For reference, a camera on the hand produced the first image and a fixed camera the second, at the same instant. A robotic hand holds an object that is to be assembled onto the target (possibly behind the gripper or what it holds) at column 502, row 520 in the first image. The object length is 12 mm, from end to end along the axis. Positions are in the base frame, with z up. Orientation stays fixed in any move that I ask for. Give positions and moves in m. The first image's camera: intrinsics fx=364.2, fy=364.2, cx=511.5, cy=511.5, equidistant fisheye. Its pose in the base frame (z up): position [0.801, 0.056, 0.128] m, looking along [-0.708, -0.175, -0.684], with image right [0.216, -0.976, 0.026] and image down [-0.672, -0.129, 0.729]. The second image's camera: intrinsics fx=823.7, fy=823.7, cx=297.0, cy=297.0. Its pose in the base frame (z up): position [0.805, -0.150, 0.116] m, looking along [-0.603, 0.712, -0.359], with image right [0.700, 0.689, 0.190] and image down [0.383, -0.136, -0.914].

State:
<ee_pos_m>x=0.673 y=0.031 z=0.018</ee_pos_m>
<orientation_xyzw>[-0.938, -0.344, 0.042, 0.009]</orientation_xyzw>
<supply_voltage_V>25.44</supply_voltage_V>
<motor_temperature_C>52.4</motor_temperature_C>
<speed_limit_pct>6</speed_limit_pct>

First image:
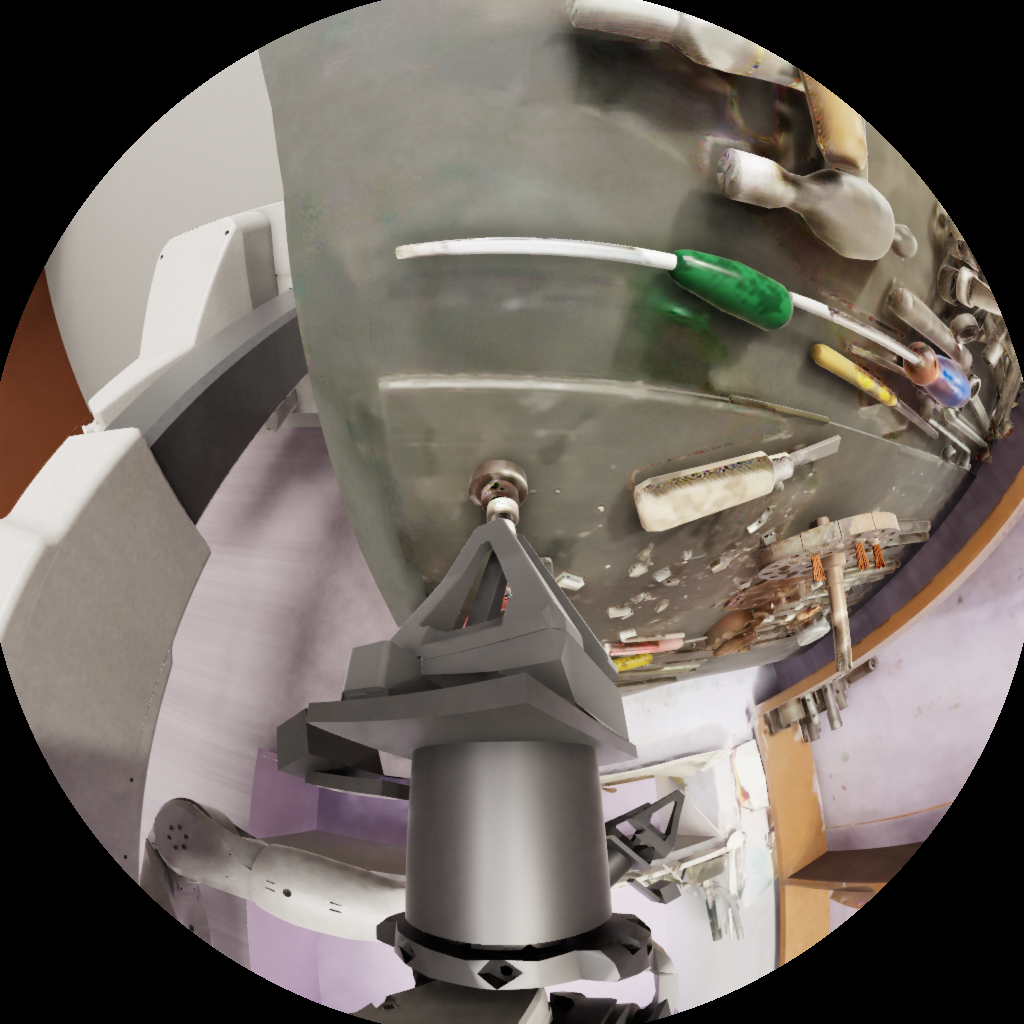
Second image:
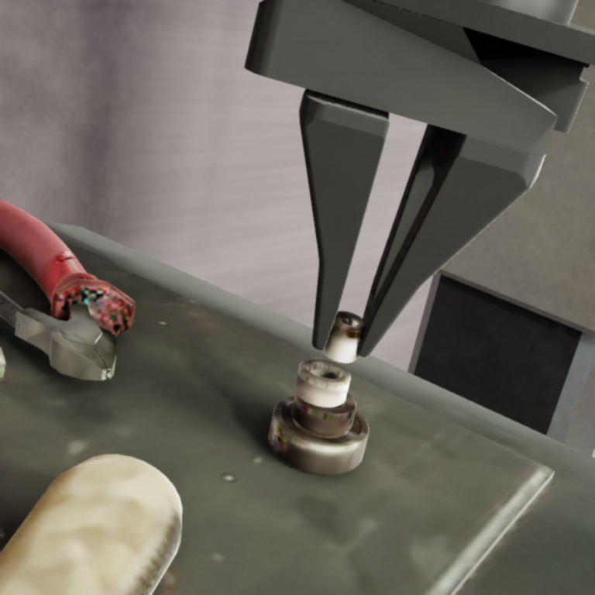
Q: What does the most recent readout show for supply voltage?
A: 25.44 V
